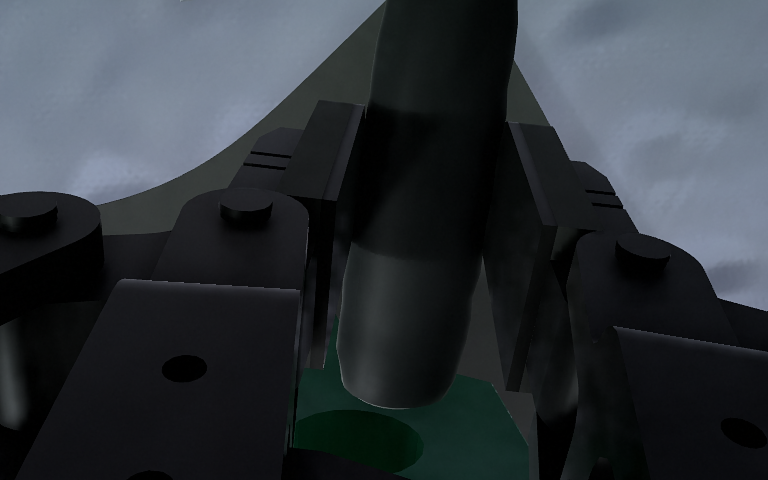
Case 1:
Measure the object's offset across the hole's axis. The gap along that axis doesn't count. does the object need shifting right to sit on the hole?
no
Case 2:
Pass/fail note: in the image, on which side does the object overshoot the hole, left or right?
Right
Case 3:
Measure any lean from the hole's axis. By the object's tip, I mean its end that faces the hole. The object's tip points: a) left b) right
a
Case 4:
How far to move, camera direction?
0.8 mm away from the camera.
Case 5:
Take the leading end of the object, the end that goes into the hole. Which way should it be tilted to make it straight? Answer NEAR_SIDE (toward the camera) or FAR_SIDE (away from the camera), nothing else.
NEAR_SIDE
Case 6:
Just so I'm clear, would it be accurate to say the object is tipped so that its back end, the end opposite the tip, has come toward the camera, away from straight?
Yes
